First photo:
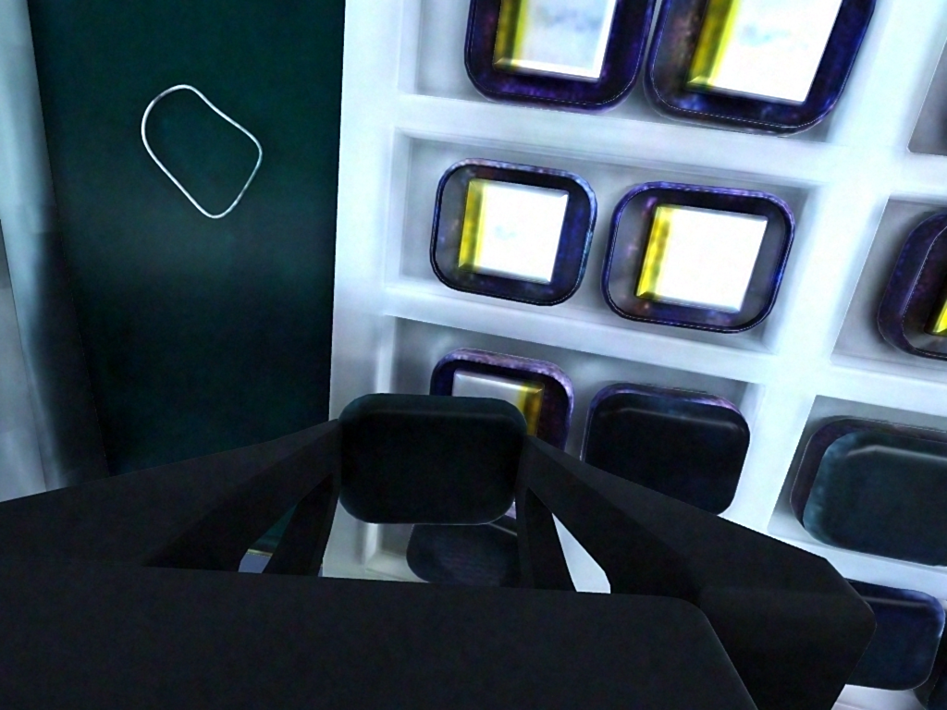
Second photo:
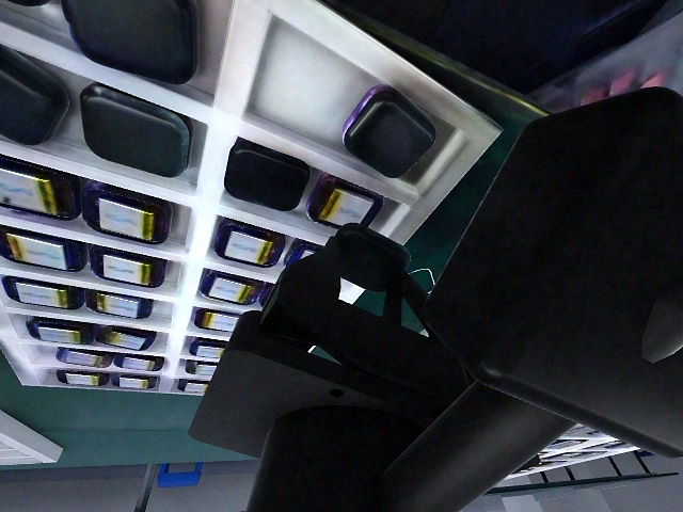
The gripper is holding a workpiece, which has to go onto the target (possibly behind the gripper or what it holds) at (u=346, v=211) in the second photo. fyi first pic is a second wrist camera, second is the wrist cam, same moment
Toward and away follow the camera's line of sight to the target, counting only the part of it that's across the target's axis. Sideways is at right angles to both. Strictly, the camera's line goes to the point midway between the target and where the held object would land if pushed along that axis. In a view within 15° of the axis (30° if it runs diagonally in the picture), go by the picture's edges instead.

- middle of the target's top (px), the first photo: (492, 417)
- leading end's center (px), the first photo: (431, 461)
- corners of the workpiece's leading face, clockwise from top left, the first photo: (336, 390), (533, 399), (511, 521), (337, 519)
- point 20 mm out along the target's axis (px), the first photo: (481, 445)
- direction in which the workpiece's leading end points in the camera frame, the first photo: [-0.10, -0.42, 0.90]
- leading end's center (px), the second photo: (365, 259)
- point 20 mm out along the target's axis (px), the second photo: (349, 231)
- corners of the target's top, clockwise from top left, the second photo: (335, 188), (375, 202), (355, 231), (317, 219)
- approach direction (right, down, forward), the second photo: [-0.10, -0.73, 0.68]
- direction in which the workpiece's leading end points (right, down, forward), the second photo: [0.13, -0.54, 0.83]
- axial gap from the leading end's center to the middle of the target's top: 38.3 mm
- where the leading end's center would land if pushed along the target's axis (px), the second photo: (357, 218)
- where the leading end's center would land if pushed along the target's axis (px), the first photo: (464, 404)
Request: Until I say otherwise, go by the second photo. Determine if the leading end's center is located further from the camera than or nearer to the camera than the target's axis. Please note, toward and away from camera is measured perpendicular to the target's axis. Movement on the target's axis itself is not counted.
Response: further
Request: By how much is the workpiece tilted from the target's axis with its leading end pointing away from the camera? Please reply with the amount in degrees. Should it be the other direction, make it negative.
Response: 16.2
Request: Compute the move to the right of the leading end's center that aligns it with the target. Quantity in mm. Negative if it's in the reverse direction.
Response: -6.4
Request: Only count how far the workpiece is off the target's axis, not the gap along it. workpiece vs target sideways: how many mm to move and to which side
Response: 6.4 mm, left
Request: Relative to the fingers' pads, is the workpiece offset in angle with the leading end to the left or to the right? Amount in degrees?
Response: Unclear from this view: somewhere between 1.0° left and 35.0° right. A closer look or another angle would help.
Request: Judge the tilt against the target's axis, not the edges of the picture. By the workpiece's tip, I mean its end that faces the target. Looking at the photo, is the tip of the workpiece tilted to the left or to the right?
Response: To the right.
